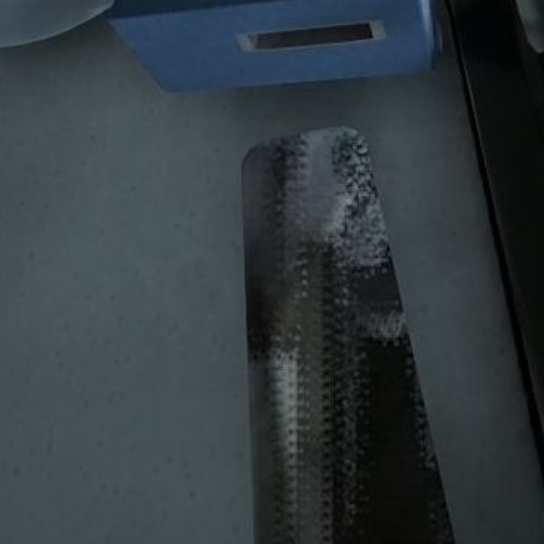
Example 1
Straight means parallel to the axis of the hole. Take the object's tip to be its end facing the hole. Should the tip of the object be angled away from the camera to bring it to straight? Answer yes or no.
no
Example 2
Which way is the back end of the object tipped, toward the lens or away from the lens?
Toward the lens
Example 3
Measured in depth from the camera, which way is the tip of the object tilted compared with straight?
Away from the camera
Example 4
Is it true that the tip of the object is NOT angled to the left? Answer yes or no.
no
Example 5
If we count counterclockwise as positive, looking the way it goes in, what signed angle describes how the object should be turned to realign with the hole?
8.1°
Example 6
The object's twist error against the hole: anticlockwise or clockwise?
The twist error is clockwise.
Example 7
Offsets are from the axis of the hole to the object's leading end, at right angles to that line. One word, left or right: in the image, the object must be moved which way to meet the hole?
left
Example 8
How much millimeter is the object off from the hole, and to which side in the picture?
2 mm to the right
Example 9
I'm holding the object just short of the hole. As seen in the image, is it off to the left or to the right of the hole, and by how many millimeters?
To the right, 2 mm
